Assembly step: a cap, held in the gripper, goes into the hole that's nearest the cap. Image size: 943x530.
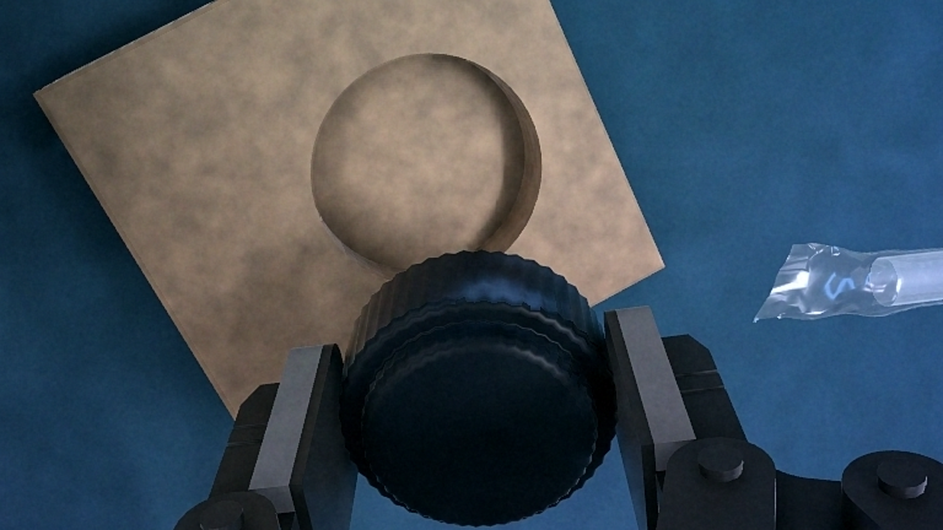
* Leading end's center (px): (476, 363)
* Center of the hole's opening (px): (428, 172)
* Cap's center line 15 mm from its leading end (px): (478, 420)
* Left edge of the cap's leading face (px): (345, 358)
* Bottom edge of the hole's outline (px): (430, 285)
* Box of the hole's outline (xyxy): [311, 54, 541, 285]
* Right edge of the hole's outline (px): (542, 168)
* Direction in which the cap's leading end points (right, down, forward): [-0.01, -0.47, 0.88]
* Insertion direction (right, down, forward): [-0.21, -0.25, 0.95]
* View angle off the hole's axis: 13.9°

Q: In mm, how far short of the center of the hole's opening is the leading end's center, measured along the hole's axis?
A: Can't tell exactly from nearly end-on: about 17 to 38 mm. A side view would help.
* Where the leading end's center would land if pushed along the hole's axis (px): (438, 305)

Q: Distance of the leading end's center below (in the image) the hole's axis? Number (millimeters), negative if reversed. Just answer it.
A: 25.4

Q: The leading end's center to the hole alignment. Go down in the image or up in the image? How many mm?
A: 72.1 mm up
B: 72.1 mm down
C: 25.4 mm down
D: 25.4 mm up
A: D

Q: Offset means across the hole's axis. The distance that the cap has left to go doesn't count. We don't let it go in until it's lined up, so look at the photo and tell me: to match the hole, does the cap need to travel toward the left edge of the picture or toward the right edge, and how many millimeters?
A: Toward the left edge, 1.6 mm

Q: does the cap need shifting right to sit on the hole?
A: no

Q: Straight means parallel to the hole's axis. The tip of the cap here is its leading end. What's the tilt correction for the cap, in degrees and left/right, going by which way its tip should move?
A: 11.5° left

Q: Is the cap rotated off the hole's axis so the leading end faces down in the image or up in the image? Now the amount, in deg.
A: 13.7° up

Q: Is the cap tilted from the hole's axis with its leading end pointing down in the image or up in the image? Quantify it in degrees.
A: 13.7° up
